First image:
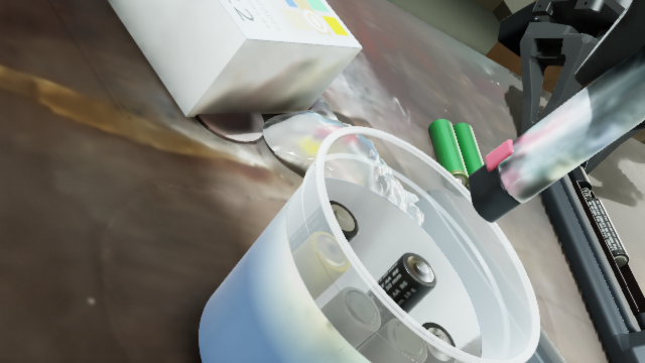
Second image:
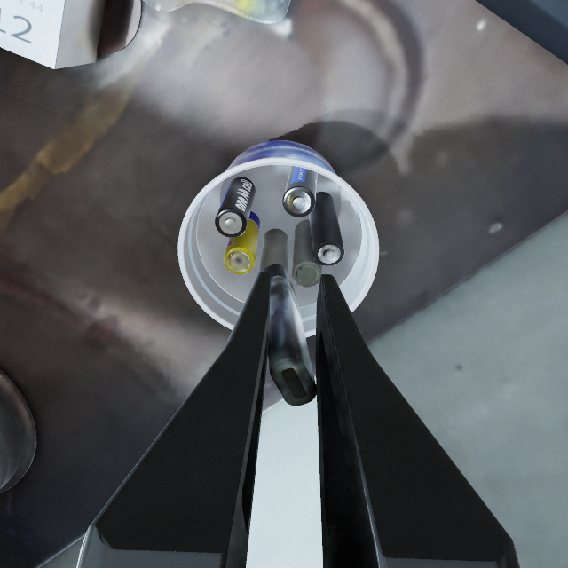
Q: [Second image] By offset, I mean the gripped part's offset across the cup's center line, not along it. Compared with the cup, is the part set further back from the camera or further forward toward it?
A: Further back
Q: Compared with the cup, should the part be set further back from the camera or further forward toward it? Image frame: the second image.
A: Further forward
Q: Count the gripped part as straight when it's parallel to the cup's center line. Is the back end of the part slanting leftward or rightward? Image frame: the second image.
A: It slants rightward.
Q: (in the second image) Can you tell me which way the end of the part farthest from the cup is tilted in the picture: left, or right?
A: Right
